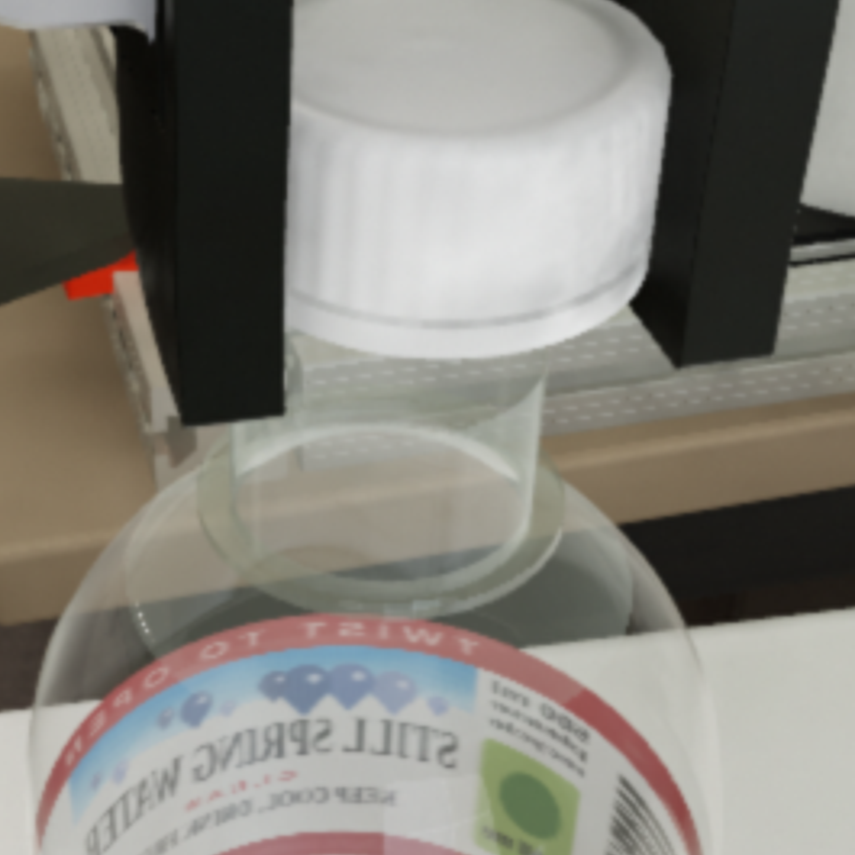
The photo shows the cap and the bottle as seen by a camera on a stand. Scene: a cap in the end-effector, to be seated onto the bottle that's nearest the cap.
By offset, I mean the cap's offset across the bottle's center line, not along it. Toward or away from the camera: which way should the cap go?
Away from the camera
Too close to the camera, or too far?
Too close.
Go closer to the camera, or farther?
Farther.
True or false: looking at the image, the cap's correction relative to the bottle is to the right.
False
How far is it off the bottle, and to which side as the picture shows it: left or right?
3.1 mm to the right
